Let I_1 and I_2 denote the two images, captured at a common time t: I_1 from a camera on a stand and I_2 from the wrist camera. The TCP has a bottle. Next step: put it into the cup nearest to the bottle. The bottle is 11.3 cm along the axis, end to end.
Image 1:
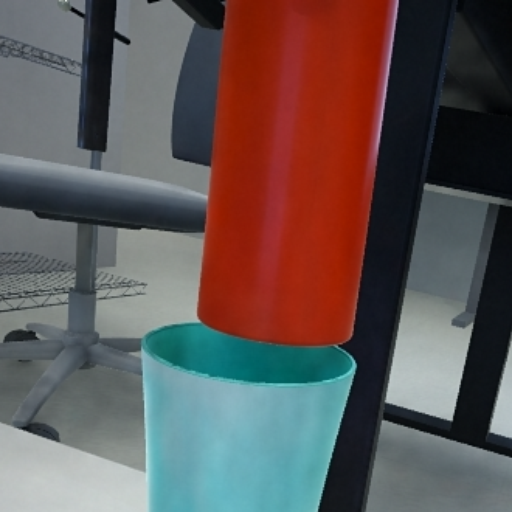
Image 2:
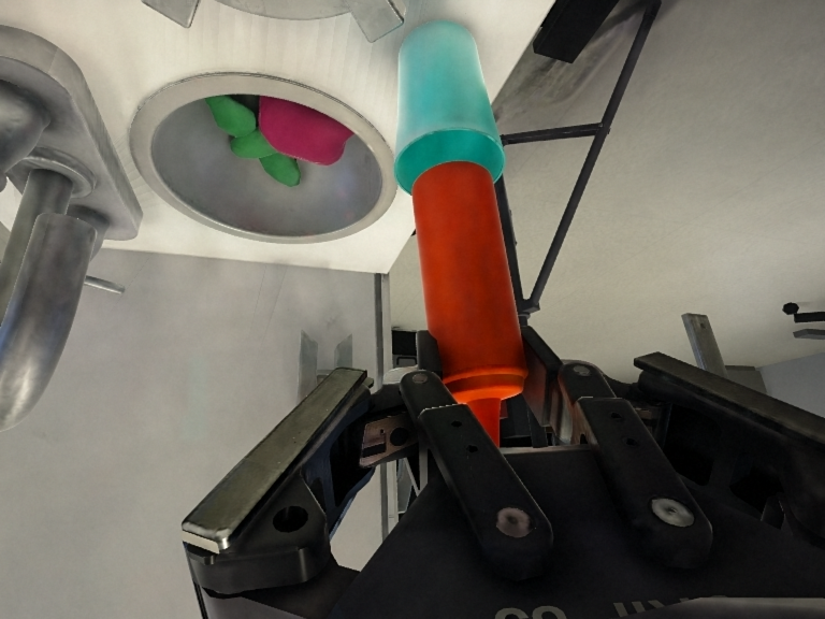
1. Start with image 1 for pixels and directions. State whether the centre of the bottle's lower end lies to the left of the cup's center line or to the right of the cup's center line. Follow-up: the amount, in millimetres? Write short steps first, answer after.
Leading end at (276, 328), cup at (254, 349)
Gap along the axis ≈ 5.8 mm
Pushed straight in, it lands at (273, 351)
Its miss has a component of 19.0 px right
Scale that way ≈ 4.38 px/mm
Offset = 19.0 / 4.38 = 4.3 mm
So: right, 4.3 mm

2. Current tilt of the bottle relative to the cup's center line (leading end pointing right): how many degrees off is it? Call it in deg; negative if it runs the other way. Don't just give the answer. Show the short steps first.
Leading end at (276, 328)
50 mm back along its center line: (304, 102)
If it were straight, that would be at (305, 101)
The difference has a component of 1.1 px left
At about 4.86 px/mm, that's 1.1 / 4.86 = 0.2 mm
Its tail end leans asin(0.2 / 50) = 0° that way
So: 0

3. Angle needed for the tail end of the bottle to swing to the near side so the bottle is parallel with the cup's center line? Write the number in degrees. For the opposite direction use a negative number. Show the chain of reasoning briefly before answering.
If it were straight, the bottle would be seen about 76° from end-on
It's seen about 78° from end-on
Its tail end leans 78 - 76 = 2° to the far side, so its leading end points to the near side
So: +2
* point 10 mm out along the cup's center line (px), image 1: (259, 308)
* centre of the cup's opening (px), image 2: (449, 169)
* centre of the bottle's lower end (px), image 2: (451, 187)
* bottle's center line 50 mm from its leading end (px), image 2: (466, 290)
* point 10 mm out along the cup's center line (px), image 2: (451, 189)
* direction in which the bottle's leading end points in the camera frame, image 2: [-0.09, -0.93, 0.37]
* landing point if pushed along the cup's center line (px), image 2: (450, 176)
